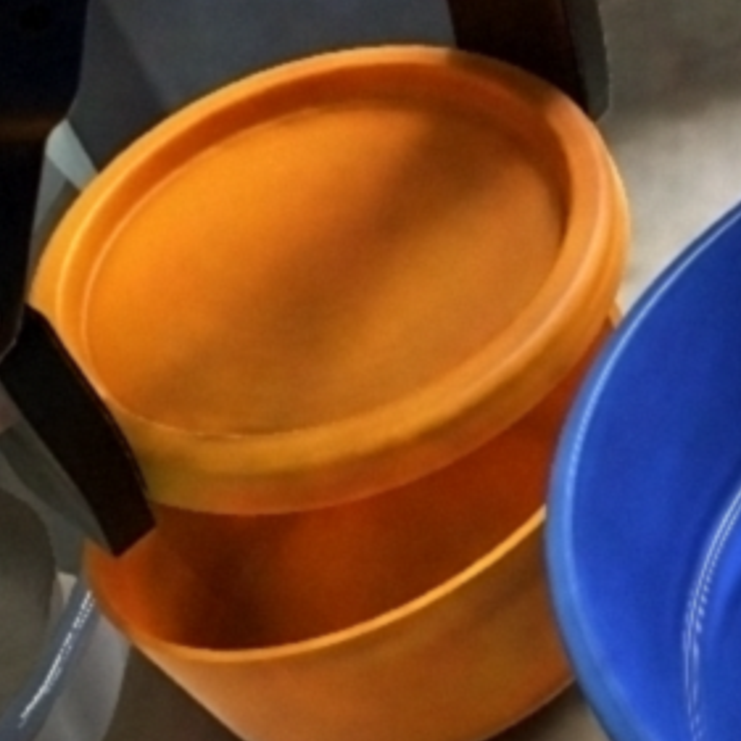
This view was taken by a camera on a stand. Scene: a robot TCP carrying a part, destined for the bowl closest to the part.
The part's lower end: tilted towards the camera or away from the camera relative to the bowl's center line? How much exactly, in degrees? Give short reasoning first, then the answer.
If it were straight, the part would be seen about 64° from end-on
It's seen about 49° from end-on
Its upper end leans 64 - 49 = 15° towards the camera, so its lower end points away from the camera
Answer: away, 15°
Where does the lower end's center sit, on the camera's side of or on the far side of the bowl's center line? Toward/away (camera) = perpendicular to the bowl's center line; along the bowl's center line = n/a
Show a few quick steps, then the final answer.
Lower end at (318, 267), bowl at (342, 430)
Gap along the axis ≈ 16.0 mm
Pushed straight on, it lands at (368, 362)
Its miss has a component of 47.5 px away from the camera
Scale that way ≈ 3.99 px/mm
Offset = 47.5 / 3.99 = 11.9 mm
Answer: far side
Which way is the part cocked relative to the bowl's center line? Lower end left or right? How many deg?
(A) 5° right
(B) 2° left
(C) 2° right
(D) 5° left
D
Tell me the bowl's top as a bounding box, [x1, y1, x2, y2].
[84, 251, 629, 656]
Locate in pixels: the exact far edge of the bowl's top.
(281, 309)
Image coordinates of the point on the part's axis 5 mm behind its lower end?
(308, 239)
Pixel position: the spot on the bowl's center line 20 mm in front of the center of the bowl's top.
(274, 308)
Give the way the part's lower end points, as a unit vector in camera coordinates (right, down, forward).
[0.29, 0.67, 0.68]
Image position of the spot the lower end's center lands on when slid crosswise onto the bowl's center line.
(288, 333)
